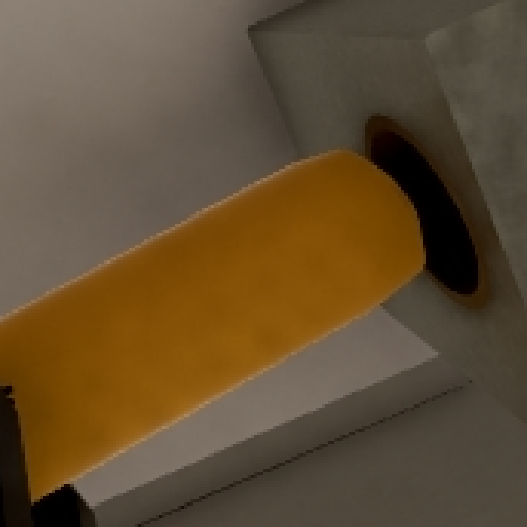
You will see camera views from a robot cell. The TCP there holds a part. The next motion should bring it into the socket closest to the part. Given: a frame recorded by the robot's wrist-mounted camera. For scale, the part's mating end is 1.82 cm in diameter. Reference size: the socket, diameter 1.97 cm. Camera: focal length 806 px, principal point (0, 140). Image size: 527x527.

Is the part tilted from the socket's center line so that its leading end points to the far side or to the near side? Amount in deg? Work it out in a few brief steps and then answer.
If it were straight, the part would be seen about 73° from end-on
It's seen about 67° from end-on
Its back end leans 73 - 67 = 6° to the near side, so its leading end points to the far side
Answer: far side, 6 deg

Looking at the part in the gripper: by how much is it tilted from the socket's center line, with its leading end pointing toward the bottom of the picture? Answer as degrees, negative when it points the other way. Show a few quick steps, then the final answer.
Leading end at (388, 202)
30 mm back along its center line: (158, 329)
If it were straight, that would be at (144, 304)
The difference has a component of 28.4 px toward the bottom of the picture
At about 9.05 px/mm, that's 28.4 / 9.05 = 3.1 mm
Its back end leans asin(3.1 / 30) = 6° that way, so its leading end points toward the top of the picture
Answer: -6
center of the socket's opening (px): (420, 211)
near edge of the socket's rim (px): (452, 199)
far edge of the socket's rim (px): (394, 220)
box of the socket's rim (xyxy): [371, 129, 478, 295]
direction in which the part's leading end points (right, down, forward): [0.88, -0.47, 0.04]
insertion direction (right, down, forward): [0.91, -0.40, -0.09]
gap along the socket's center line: 1.9 mm
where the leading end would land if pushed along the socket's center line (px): (404, 195)
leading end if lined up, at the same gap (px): (403, 218)
